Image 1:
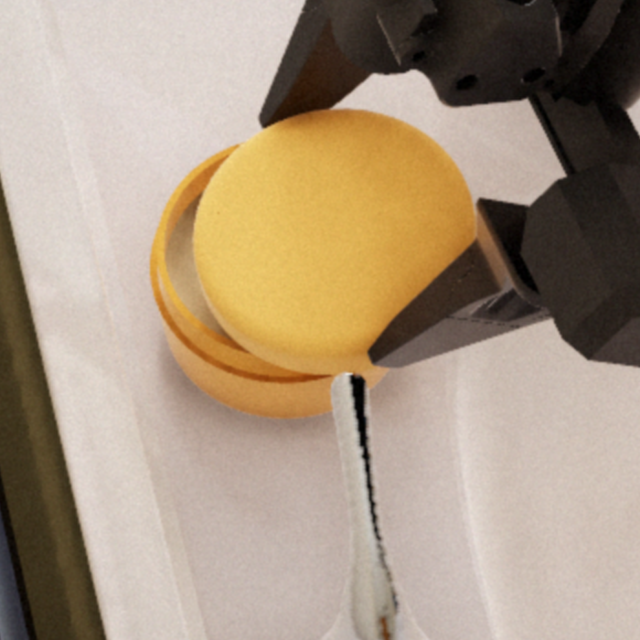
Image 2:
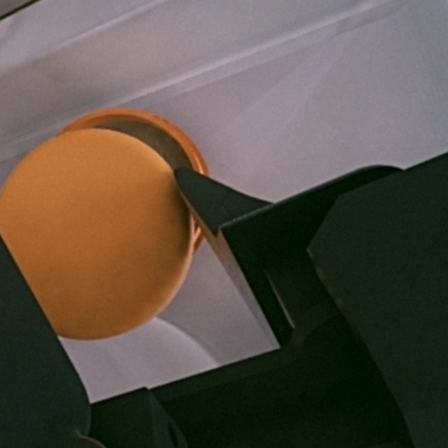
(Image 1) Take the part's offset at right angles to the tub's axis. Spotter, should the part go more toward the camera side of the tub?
No

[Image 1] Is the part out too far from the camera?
No

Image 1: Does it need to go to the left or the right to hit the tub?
left

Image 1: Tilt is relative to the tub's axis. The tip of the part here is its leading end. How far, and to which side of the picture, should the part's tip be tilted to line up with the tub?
7° to the left

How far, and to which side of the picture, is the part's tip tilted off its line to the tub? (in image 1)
7° to the right

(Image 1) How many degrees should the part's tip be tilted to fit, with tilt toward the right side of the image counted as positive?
-7°
